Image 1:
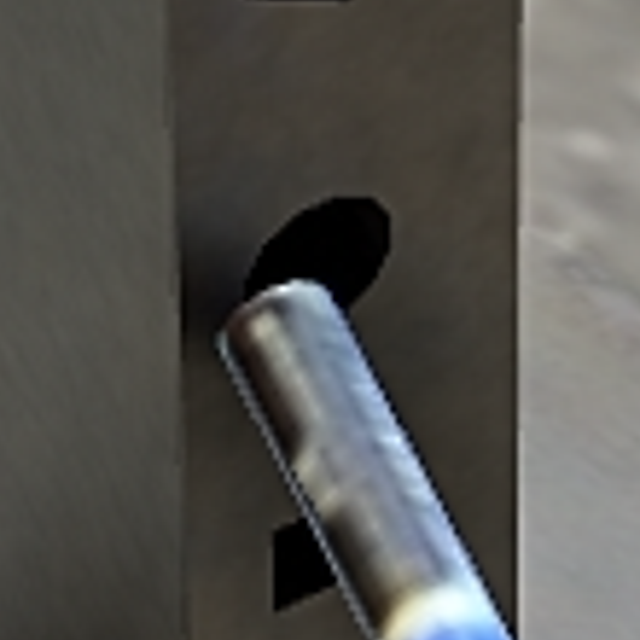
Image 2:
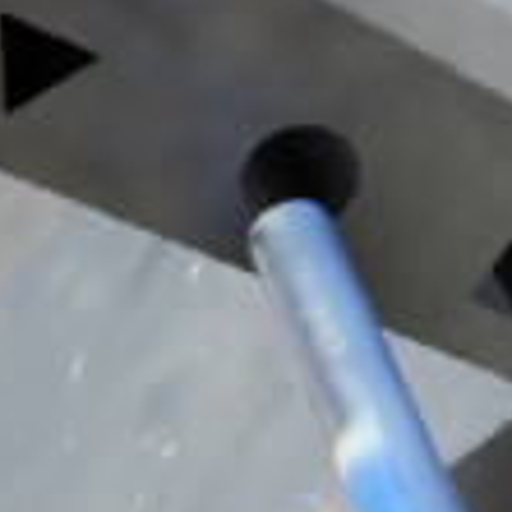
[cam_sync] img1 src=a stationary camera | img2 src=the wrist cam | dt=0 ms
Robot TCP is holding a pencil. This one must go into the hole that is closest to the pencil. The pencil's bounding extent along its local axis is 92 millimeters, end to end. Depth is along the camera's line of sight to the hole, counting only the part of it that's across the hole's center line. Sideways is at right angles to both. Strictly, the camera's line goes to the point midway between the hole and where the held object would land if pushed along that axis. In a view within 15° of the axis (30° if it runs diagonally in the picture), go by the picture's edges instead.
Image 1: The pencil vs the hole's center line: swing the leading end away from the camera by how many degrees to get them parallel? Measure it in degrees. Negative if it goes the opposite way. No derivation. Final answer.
+6.5
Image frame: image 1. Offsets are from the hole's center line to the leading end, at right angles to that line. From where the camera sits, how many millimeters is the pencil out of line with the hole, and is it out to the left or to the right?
5 mm, to the left
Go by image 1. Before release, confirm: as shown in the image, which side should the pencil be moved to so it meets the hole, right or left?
Right
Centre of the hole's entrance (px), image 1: (318, 265)
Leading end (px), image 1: (274, 319)
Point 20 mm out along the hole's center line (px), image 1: (479, 442)
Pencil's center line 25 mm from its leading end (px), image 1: (424, 608)
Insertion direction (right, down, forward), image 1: [-0.53, -0.59, 0.61]
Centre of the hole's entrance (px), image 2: (300, 180)
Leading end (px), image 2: (288, 231)
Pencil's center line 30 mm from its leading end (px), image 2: (395, 476)
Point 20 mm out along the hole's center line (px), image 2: (352, 294)
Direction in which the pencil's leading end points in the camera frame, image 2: [-0.34, -0.75, 0.56]
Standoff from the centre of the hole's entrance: 2 mm
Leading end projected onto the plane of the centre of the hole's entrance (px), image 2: (285, 223)
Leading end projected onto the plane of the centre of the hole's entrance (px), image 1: (260, 305)
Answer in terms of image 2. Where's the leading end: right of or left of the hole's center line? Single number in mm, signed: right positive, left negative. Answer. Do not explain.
-3
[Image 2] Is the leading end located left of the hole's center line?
Yes
